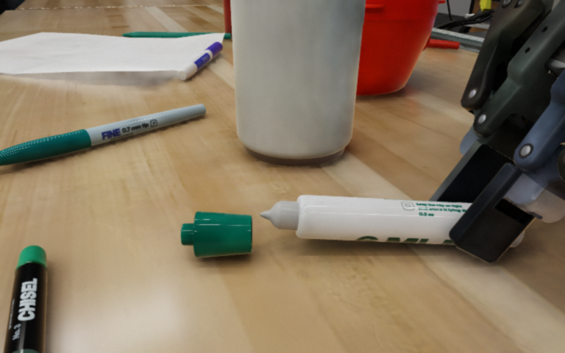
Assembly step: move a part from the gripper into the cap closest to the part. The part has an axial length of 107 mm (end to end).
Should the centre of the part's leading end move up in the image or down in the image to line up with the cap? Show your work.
Leading end at (260, 214), cap at (251, 234)
Gap along the axis ≈ 3.4 mm
Pushed straight in, it lands at (251, 214)
Its miss has a component of 19.5 px up in the image
Scale that way ≈ 2.51 px/mm
Offset = 19.5 / 2.51 = 7.8 mm
Final answer: down
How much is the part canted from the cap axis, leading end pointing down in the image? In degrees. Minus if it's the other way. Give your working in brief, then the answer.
Leading end at (260, 214)
50 mm back along its center line: (381, 220)
If it were straight, that would be at (382, 214)
The difference has a component of 5.9 px down in the image
At about 2.45 px/mm, that's 5.9 / 2.45 = 2.4 mm
Its tail end leans asin(2.4 / 50) = 3° that way, so its leading end points up in the image
Final answer: -3
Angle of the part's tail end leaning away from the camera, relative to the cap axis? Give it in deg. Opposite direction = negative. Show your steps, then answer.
Leading end at (260, 214)
50 mm back along its center line: (381, 220)
If it were straight, that would be at (382, 214)
The difference has a component of 1.4 px farther from the camera
At about 0.63 px/mm, that's 1.4 / 0.63 = 2.2 mm
Its tail end leans asin(2.2 / 50) = 3° that way, so its leading end points closer to the camera
Final answer: +3
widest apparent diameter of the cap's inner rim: 35 px
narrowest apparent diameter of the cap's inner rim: 1 px
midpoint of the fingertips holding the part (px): (457, 233)
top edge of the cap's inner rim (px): (251, 216)
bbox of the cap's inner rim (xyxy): [251, 216, 252, 251]
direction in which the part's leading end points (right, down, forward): [-1.00, -0.05, -0.08]
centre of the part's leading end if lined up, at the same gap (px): (260, 234)
